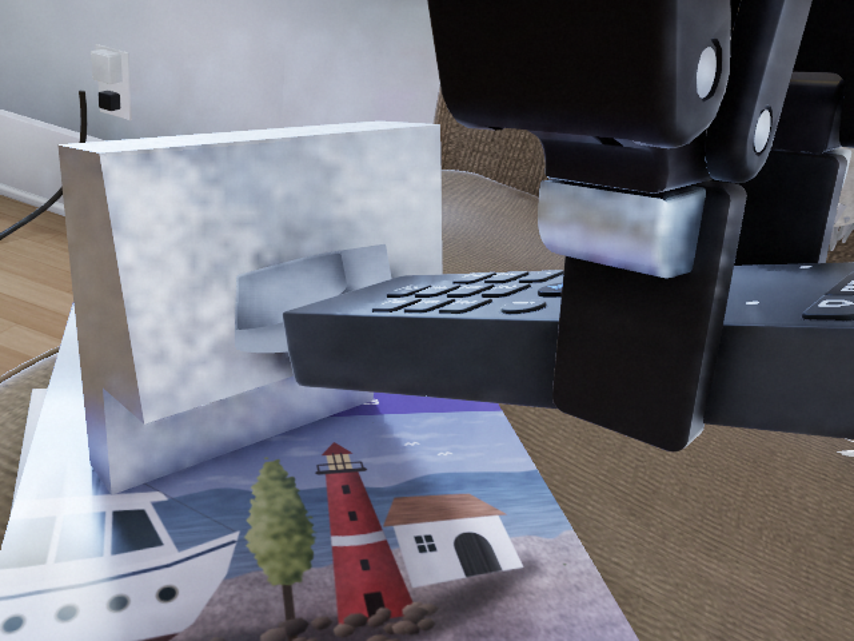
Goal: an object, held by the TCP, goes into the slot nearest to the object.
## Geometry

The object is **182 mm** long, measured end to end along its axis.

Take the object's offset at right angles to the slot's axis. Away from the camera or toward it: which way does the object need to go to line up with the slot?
toward
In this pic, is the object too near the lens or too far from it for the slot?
Too far
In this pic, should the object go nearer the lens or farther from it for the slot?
Nearer
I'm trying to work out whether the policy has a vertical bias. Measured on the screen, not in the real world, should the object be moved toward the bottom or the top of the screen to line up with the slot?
Top
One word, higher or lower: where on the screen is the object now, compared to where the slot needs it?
lower
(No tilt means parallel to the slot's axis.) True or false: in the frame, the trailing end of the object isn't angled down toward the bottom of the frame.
True
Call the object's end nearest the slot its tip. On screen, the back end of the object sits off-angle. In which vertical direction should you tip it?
Down
